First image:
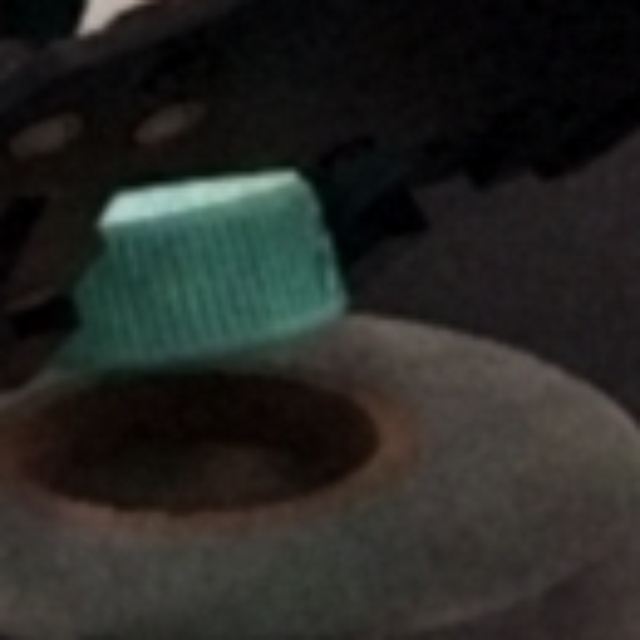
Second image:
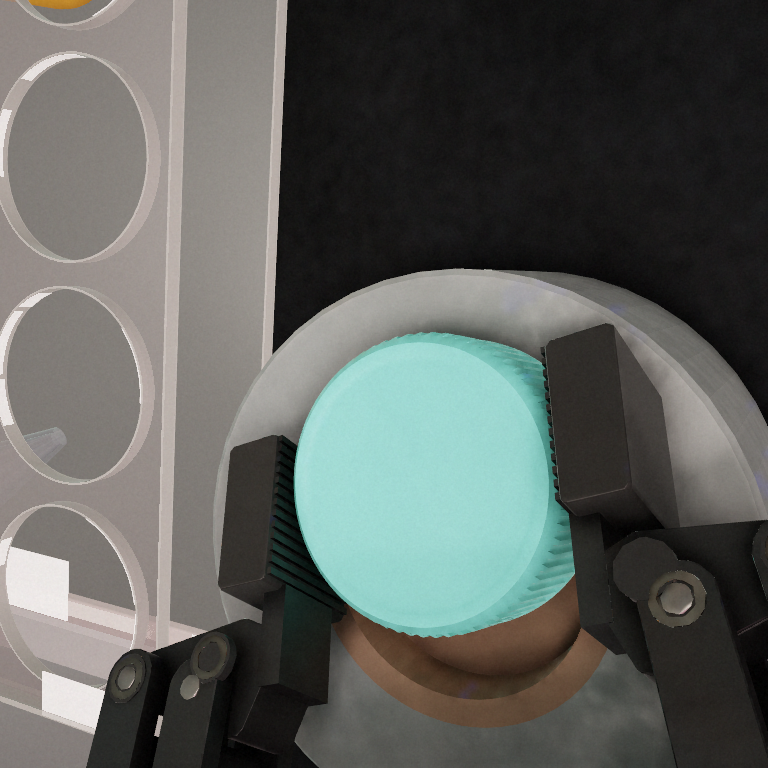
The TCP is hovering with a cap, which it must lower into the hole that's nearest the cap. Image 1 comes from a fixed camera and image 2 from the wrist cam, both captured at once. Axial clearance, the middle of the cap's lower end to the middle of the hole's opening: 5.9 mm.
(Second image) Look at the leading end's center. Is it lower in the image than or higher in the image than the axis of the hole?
Higher
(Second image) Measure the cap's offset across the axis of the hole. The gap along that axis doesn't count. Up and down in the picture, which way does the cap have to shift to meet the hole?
Down
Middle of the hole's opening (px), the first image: (188, 434)
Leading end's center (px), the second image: (464, 480)
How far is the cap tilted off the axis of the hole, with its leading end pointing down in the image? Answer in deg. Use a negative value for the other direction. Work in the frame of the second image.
10
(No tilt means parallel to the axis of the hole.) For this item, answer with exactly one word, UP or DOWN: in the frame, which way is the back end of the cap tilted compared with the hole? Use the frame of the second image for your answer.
UP
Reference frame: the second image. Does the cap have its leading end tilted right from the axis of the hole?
Yes
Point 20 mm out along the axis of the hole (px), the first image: (158, 235)
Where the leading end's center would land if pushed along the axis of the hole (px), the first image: (187, 383)
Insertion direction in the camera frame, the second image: [0.43, -0.10, 0.90]
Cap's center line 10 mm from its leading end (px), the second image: (428, 482)
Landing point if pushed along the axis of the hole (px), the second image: (480, 471)
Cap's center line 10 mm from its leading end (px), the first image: (156, 237)
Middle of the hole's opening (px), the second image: (455, 569)
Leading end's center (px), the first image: (179, 330)
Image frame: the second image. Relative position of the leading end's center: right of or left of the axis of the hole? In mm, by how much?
Right, 3.4 mm
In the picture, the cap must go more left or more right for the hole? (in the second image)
More left
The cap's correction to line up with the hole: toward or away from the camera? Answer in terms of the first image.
Toward
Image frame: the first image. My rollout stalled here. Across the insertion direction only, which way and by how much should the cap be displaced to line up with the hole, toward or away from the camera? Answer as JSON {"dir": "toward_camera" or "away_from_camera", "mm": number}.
{"dir": "toward_camera", "mm": 13.6}
